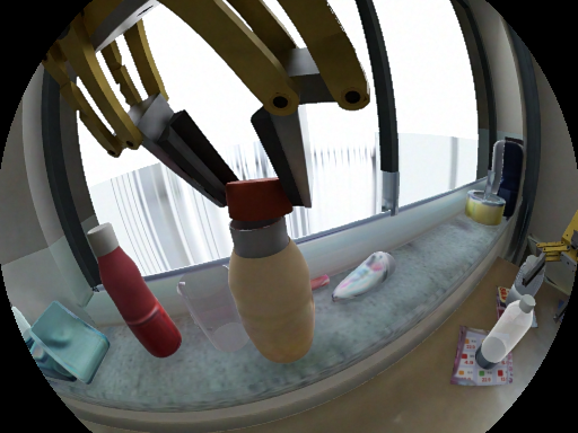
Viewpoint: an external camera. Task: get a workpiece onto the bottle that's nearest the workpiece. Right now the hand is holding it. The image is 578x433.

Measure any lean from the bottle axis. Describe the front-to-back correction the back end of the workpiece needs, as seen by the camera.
Leaning toward the camera
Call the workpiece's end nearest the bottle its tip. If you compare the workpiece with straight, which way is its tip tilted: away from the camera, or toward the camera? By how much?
Toward the camera, 7 degrees
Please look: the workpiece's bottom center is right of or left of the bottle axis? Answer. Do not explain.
Right
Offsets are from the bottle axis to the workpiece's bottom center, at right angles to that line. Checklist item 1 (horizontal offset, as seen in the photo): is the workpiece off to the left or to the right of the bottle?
Right
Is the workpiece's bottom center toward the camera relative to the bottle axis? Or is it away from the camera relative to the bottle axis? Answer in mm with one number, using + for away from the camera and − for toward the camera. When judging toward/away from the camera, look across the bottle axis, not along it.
0
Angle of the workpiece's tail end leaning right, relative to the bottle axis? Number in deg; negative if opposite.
4
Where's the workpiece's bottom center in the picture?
[260, 212]
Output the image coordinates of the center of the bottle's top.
[256, 218]
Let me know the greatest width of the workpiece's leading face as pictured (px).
64 px
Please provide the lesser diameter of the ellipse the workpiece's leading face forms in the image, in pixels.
14 px
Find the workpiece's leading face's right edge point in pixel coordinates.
[292, 208]
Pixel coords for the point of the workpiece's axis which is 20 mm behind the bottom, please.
[257, 179]
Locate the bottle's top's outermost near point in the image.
[258, 230]
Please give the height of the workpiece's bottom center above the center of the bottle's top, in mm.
3 mm
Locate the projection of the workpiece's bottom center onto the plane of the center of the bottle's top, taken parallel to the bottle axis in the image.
[261, 217]
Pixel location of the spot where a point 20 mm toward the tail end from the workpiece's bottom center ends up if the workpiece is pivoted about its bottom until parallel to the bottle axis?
[255, 180]
